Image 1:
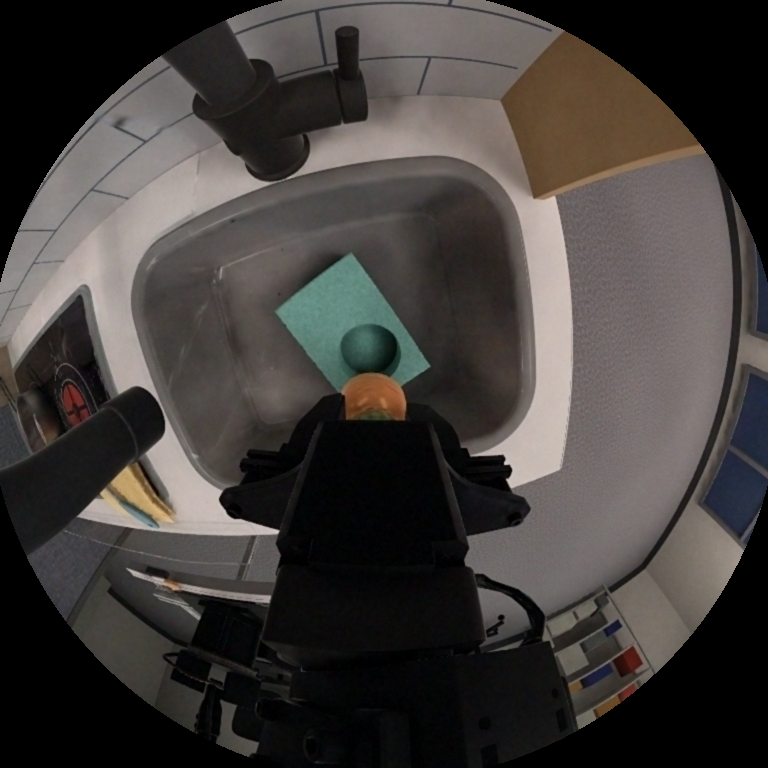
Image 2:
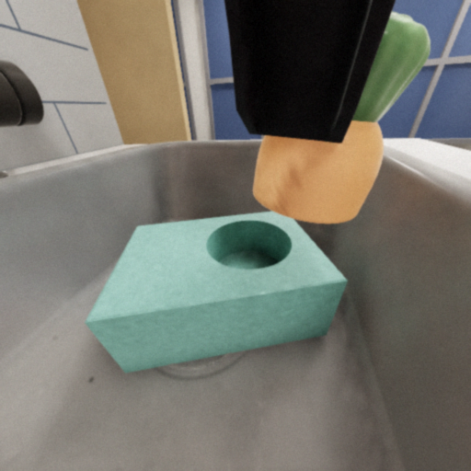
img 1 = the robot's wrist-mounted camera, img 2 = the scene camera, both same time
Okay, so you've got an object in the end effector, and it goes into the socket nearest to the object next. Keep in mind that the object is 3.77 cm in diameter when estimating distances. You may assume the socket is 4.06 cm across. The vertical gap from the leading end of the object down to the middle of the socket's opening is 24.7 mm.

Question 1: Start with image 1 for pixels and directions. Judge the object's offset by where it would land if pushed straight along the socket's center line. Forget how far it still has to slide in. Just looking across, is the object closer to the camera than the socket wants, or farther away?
farther away
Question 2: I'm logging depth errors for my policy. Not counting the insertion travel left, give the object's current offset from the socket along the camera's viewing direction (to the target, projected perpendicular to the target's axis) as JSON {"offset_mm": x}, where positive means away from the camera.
{"offset_mm": 22}
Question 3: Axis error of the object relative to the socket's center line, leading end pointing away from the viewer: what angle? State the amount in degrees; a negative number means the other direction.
-8
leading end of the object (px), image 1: x=372, y=401
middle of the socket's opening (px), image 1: x=369, y=354
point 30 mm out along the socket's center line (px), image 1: x=370, y=367
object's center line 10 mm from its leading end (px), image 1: x=372, y=410
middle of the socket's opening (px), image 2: x=248, y=240
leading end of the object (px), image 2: x=302, y=197
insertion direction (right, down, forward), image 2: [0.04, 0.84, 0.55]
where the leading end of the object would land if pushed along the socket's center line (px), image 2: x=293, y=250
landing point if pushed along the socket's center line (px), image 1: x=371, y=386
